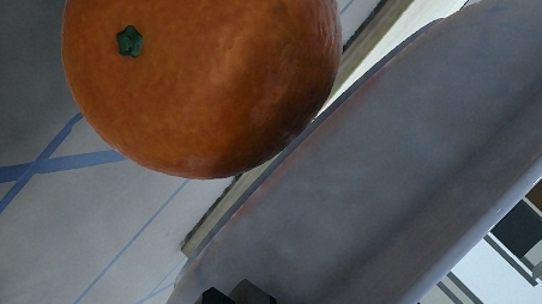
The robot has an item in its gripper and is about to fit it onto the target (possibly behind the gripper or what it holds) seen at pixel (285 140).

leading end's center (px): [311, 156]
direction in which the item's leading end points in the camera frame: [-0.69, -0.70, 0.18]
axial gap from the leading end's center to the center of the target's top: 8 mm
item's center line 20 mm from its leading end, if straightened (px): [363, 208]
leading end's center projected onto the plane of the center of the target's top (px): [290, 136]
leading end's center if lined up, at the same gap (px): [305, 161]
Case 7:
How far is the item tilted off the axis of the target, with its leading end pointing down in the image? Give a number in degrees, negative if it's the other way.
0
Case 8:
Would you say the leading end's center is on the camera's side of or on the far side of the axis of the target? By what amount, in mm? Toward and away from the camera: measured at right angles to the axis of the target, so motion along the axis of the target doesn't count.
Unclear from this view: probably between 0 mm and 10 mm to the far side. A closer look or another angle would help.
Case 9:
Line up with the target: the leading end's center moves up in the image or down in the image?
down
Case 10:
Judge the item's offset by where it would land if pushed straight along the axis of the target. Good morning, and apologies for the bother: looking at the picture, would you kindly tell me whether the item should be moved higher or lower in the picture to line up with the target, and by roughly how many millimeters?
Lower, by 2 mm
